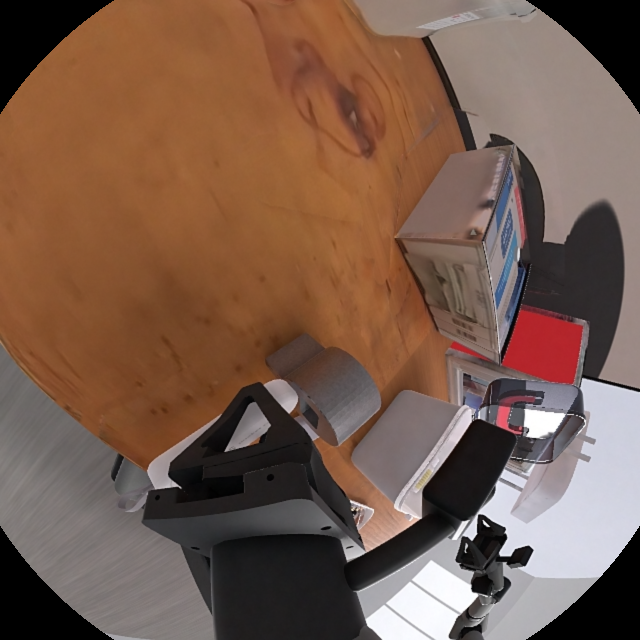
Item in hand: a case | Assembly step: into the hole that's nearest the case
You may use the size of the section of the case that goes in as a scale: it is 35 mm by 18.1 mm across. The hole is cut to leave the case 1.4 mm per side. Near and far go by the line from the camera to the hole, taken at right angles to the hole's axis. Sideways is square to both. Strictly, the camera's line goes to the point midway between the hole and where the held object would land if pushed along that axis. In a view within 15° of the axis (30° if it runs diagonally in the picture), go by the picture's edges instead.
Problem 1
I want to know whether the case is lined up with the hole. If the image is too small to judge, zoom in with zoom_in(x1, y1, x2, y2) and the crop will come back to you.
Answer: zoom_in(190, 290, 360, 460)
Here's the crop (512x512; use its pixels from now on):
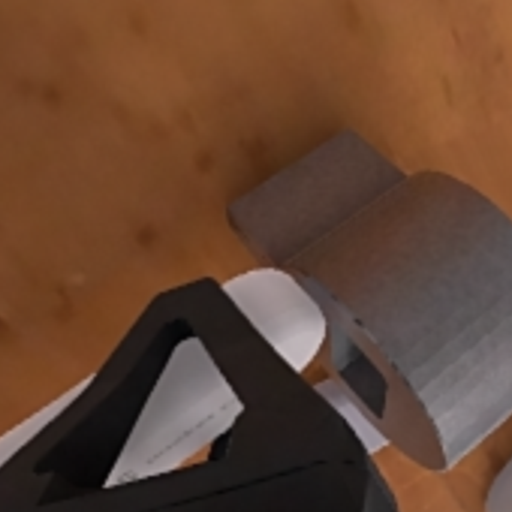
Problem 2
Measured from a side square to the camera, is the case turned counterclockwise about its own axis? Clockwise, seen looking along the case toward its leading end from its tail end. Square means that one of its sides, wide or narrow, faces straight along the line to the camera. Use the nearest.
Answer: yes
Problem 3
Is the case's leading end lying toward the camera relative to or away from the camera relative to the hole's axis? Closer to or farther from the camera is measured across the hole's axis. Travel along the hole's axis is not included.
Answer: toward
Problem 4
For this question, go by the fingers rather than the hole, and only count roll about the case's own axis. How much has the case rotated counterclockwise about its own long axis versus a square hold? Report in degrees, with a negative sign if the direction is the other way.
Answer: -29
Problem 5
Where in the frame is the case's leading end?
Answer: x=308, y=299
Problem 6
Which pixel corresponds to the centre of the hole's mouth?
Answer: x=357, y=373
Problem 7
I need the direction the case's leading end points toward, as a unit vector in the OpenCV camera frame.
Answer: [0.74, -0.49, 0.46]
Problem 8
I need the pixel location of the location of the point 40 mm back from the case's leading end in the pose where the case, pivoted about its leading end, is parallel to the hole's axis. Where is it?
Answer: x=166, y=398
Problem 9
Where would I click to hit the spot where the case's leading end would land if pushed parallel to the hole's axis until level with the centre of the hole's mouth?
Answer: x=312, y=296
